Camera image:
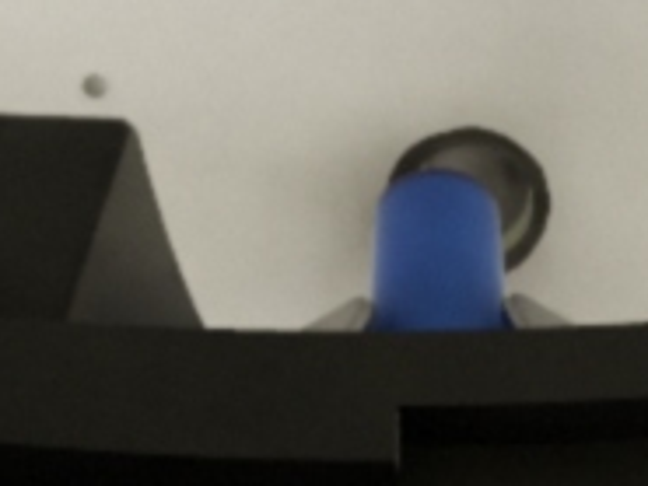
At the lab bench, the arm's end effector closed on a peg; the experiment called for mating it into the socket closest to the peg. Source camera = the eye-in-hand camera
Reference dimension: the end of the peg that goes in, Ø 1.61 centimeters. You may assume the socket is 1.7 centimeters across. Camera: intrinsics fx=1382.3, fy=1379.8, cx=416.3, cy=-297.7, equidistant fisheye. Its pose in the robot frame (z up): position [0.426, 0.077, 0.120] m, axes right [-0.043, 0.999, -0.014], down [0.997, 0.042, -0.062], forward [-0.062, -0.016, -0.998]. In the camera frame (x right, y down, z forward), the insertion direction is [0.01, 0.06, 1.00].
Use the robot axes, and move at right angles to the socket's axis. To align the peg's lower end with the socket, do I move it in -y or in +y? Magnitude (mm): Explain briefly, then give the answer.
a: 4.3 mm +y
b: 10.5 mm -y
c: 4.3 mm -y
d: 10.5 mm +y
Move right ≈ 4.3 mm, along [-0.08, 1.00, 0.00]
Move away from the camera ≈ 0.6 mm, along [1.00, 0.08, 0.00]
y: 4.3 × 1.0 + 0.6 × 0.08 = 4.3 mm
So: a
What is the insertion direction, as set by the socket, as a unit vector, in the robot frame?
[0.00, 0.00, -1.00]
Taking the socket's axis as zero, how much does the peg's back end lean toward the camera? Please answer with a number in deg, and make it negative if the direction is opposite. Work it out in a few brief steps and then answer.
Leading end at (436, 215)
20 mm back along its center line: (437, 314)
If it were straight, that would be at (436, 267)
The difference has a component of 50.2 px away from the camera
At about 7.82 px/mm, that's 50.2 / 7.82 = 6.4 mm
Its back end leans asin(6.4 / 20) = 19° that way, so its leading end points toward the camera
So: -19
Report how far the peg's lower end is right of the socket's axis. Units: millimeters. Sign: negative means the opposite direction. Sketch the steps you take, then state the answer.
Leading end at (436, 215), socket at (468, 205)
Gap along the axis ≈ 5.7 mm
Pushed straight in, it lands at (436, 203)
Its miss has a component of 32.2 px left
Scale that way ≈ 7.53 px/mm
Offset = 32.2 / 7.53 = 4.3 mm
So: -4.3
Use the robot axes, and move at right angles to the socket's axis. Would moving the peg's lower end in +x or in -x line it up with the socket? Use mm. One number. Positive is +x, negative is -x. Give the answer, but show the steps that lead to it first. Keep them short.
Move right ≈ 4.3 mm, along [-0.08, 1.00, 0.00]
Move away from the camera ≈ 0.6 mm, along [1.00, 0.08, 0.00]
x: 4.3 × -0.08 + 0.6 × 1.0 = 0.3 mm
So: 0.3
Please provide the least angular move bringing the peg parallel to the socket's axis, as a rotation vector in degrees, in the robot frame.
[1, -19, 0]
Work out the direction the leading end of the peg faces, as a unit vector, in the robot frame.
[-0.32, -0.02, -0.95]
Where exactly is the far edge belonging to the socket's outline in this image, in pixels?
(470, 265)
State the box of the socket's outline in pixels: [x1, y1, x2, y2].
[403, 145, 533, 264]
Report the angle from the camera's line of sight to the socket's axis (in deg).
17°
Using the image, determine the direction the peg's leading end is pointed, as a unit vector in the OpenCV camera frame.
[0.01, -0.26, 0.97]
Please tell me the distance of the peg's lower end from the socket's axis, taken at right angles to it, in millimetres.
4.3 mm
